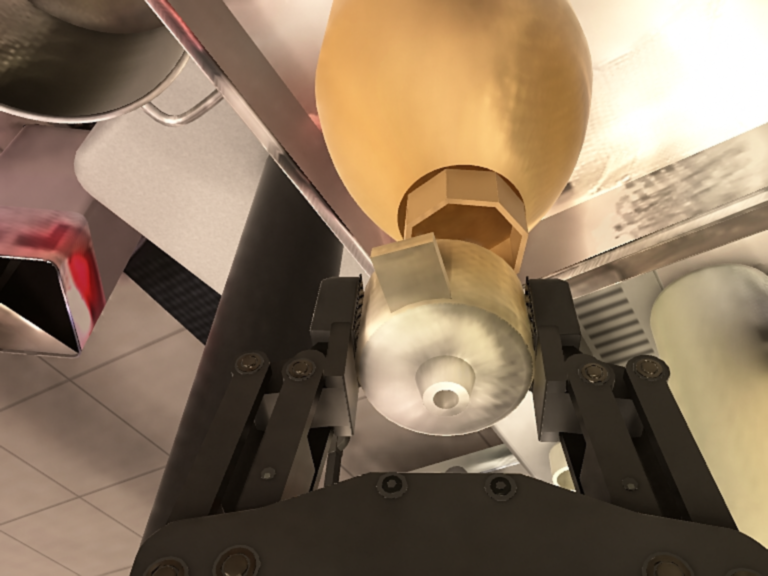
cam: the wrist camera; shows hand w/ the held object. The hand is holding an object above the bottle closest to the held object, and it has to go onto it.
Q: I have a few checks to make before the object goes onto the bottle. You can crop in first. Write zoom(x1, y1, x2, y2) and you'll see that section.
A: zoom(300, 160, 670, 530)
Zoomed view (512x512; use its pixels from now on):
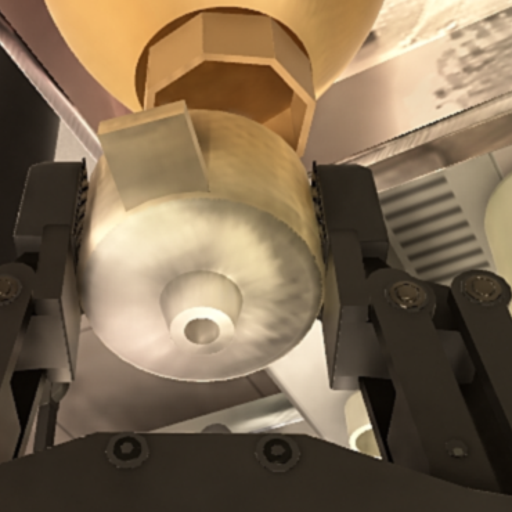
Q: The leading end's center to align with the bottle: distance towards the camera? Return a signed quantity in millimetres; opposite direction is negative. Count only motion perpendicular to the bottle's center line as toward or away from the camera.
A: 1.9
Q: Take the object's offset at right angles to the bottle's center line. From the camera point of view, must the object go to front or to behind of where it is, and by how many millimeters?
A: To front, 1.9 mm
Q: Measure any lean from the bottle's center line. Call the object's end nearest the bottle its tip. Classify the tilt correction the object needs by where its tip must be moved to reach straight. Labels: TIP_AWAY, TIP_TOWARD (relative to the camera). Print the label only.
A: TIP_TOWARD
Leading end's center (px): (198, 202)
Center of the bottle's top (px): (227, 123)
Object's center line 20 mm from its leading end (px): (200, 282)
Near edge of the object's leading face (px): (193, 106)
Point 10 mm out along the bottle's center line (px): (228, 160)
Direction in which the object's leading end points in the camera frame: [0.05, -0.57, 0.82]
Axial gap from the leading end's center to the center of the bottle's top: 18.1 mm
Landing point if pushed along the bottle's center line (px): (196, 132)
